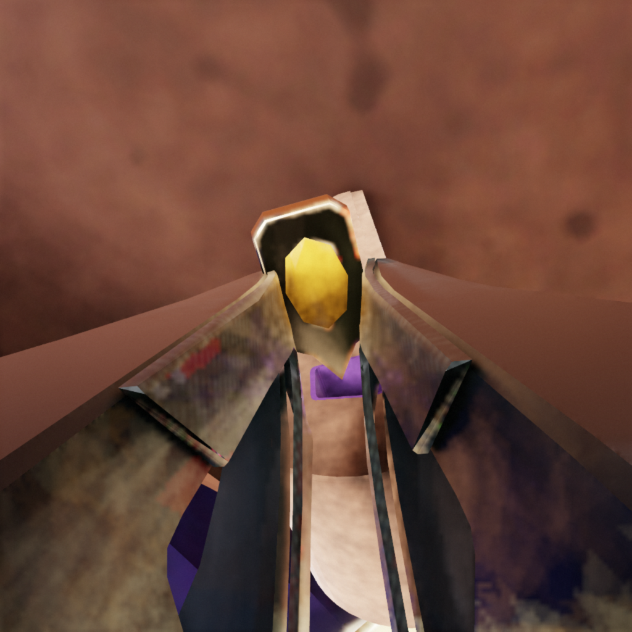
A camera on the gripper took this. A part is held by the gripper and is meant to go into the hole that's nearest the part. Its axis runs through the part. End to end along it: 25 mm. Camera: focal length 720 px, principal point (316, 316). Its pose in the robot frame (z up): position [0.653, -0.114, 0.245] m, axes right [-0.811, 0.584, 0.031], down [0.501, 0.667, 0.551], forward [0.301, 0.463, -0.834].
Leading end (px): (340, 375)
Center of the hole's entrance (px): (371, 373)
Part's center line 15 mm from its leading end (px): (315, 279)
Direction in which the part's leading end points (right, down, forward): [0.22, 0.84, 0.49]
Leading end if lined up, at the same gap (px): (358, 331)
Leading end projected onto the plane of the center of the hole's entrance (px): (355, 418)
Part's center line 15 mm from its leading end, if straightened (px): (309, 284)
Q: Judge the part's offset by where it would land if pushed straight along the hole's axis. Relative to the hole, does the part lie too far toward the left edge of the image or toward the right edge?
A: It lies too far toward the left edge.
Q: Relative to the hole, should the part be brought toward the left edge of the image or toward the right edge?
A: It should be brought toward the right edge.
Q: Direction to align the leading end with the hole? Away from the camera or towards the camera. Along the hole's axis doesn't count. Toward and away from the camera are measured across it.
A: Away
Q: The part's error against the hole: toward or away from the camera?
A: Toward
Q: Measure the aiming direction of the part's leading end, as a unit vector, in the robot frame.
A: [0.39, 0.92, 0.07]
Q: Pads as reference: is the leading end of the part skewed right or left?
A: Right
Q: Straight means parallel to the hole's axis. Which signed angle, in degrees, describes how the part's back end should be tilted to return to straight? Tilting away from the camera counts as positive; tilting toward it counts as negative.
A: -3°
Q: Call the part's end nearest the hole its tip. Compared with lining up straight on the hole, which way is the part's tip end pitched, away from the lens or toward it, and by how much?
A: Toward the lens, 3°
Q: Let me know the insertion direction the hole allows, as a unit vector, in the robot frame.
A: [0.33, 0.94, 0.00]
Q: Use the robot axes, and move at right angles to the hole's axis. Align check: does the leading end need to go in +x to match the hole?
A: No
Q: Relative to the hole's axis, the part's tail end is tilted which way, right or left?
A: Right
